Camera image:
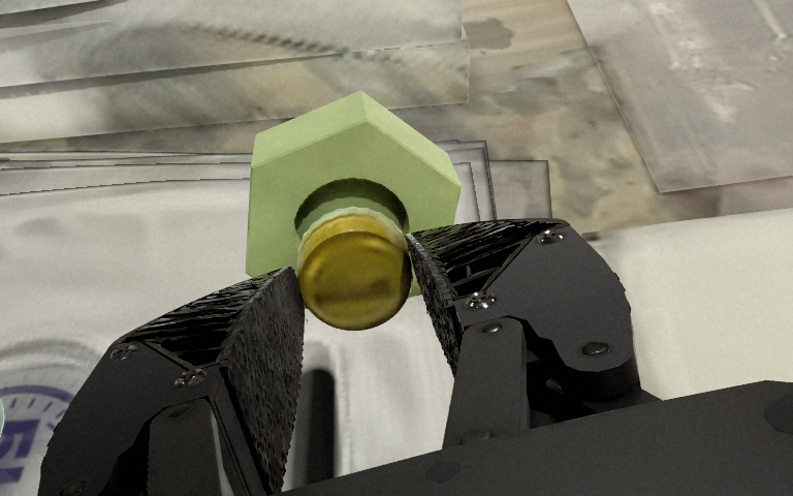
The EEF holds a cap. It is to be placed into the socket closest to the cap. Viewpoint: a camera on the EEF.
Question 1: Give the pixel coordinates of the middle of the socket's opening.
[351, 231]

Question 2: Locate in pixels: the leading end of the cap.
[353, 258]

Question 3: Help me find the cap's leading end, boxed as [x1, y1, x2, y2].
[297, 206, 408, 307]

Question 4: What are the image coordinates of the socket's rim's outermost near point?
[345, 178]

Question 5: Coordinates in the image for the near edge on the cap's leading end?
[347, 206]

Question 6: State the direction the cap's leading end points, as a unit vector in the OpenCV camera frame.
[-0.10, -0.41, 0.91]

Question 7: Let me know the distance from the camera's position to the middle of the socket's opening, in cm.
19.7 cm

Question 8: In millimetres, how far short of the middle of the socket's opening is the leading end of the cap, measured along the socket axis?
17 mm

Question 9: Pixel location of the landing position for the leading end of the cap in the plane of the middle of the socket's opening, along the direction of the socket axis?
[349, 226]

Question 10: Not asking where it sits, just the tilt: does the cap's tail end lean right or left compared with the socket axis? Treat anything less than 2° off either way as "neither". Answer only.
neither

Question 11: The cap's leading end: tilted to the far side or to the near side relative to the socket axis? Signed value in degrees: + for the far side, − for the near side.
+6

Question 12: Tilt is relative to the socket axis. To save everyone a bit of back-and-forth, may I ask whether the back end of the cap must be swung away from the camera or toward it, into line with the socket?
Away

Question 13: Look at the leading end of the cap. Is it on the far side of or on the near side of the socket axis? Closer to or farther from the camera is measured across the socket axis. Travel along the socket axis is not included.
near side

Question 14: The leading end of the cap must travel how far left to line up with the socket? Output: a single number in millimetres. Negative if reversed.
0

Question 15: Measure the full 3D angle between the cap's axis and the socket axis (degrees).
6
